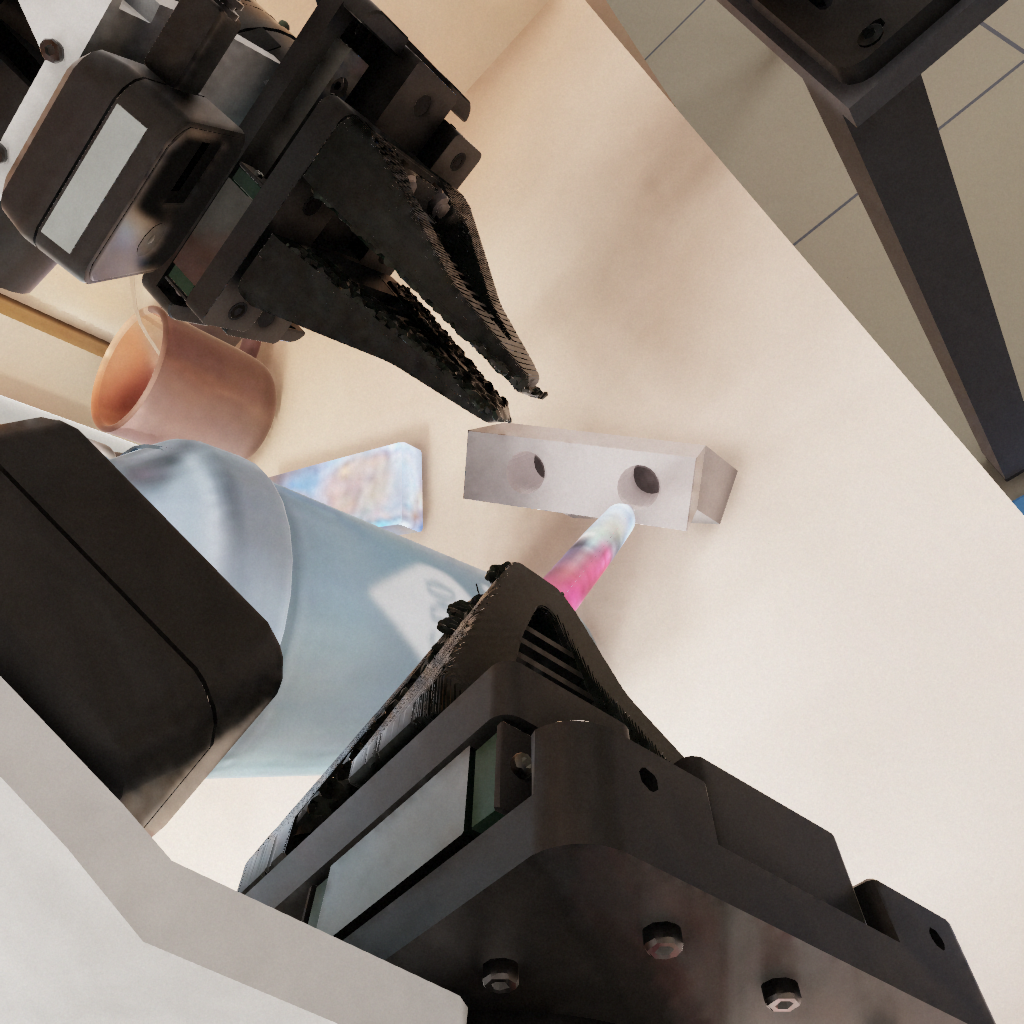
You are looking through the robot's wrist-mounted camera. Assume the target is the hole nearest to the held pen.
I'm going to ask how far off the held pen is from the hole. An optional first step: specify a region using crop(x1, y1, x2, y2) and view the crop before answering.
crop(550, 450, 710, 610)
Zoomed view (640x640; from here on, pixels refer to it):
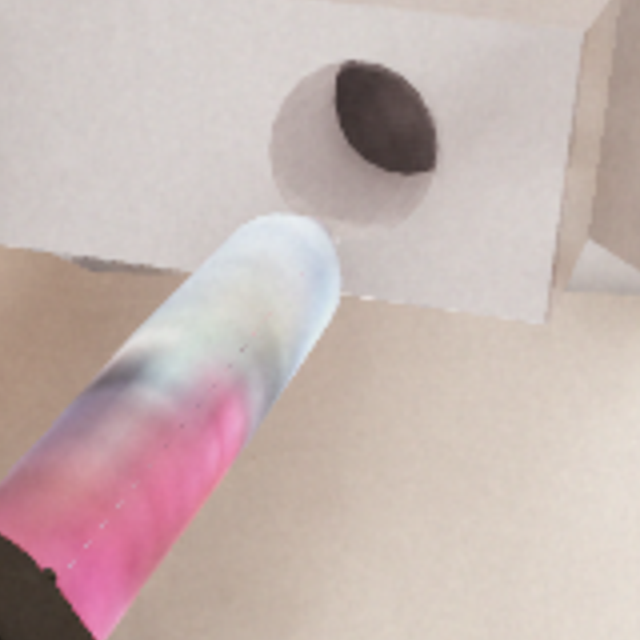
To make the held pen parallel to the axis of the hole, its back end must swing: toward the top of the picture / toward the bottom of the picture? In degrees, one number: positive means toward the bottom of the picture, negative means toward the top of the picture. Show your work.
Leading end at [310, 241]
50 mm back along its center line: [150, 438]
If it were straight, that would be at [193, 366]
The difference has a component of 75.9 px toward the bottom of the picture
At about 14.0 px/mm, that's 75.9 / 14.0 = 5.4 mm
Its back end leans asin(5.4 / 50) = 6° that way, so its leading end points toward the top of the picture
So: -6
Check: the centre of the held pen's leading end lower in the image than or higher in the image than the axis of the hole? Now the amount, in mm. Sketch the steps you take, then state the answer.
Leading end at [310, 241], hole at [352, 150]
Gap along the axis ≈ 4.0 mm
Pushed straight in, it lands at [318, 233]
Its miss has a component of 85.0 px toward the bottom of the picture
Scale that way ≈ 11.56 px/mm
Offset = 85.0 / 11.56 = 7.4 mm
So: Lower, 7.4 mm
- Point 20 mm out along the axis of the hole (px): [315, 187]
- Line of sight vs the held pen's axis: 21 degrees
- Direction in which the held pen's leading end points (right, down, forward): [0.36, -0.28, 0.89]
